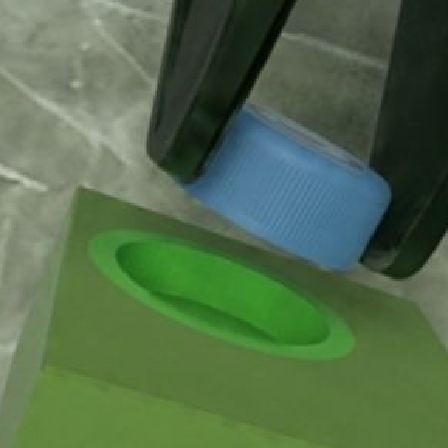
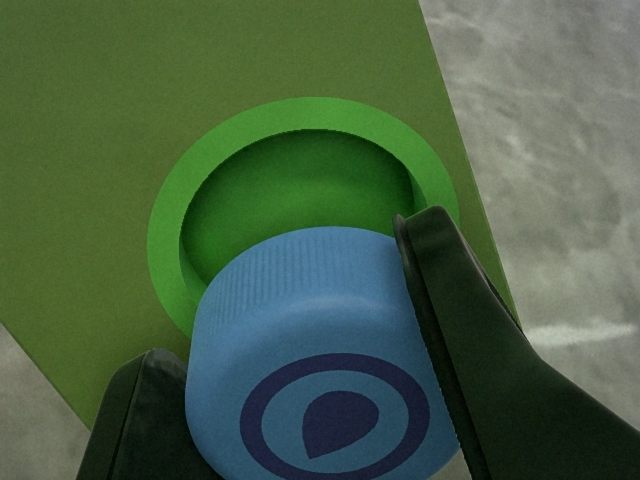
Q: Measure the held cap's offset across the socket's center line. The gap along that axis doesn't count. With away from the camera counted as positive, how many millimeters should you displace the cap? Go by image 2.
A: -6 mm
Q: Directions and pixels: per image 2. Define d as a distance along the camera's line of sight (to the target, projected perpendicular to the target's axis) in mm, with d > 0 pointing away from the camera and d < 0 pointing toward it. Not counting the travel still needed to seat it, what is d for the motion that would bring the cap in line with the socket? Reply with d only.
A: -6
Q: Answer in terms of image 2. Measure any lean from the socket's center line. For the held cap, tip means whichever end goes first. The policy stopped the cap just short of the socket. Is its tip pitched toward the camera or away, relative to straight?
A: Its tip is pitched toward the camera.
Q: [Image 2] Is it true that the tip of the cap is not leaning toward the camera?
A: No
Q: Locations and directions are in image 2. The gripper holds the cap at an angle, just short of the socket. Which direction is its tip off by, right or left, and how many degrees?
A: Right, 7 degrees
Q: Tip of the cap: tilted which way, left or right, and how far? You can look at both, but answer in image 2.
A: 7° to the right
